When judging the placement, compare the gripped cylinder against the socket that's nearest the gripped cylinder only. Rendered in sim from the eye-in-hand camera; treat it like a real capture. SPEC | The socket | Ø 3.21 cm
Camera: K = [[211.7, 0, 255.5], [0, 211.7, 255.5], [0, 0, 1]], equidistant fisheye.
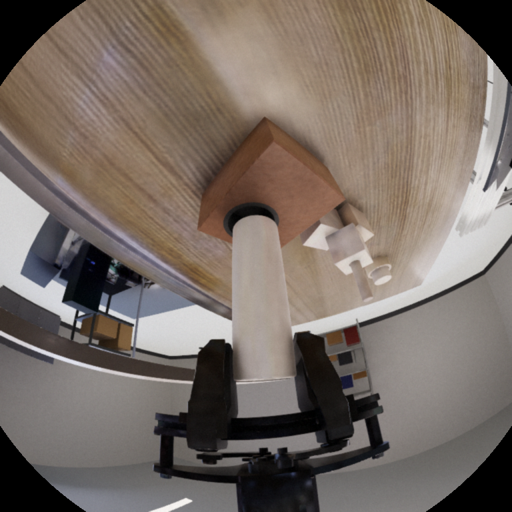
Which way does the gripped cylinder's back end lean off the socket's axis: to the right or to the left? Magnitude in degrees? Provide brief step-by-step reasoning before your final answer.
Leading end at (255, 231)
50 mm back along its center line: (260, 302)
If it were straight, that would be at (263, 302)
The difference has a component of 2.8 px to the left
At about 1.89 px/mm, that's 2.8 / 1.89 = 1.5 mm
Its back end leans asin(1.5 / 50) = 2° that way, so its leading end points to the right
Answer: Left, 2 degrees

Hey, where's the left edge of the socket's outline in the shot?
(228, 226)

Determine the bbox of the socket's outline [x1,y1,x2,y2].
[227, 206, 274, 238]

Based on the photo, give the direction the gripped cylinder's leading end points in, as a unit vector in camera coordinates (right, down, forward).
[-0.06, -0.82, 0.57]

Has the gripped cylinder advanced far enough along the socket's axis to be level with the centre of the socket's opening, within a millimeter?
No

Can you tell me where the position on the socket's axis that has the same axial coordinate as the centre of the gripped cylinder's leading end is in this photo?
(252, 231)

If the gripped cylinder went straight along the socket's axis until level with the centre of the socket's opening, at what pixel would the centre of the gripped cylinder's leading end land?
(254, 222)
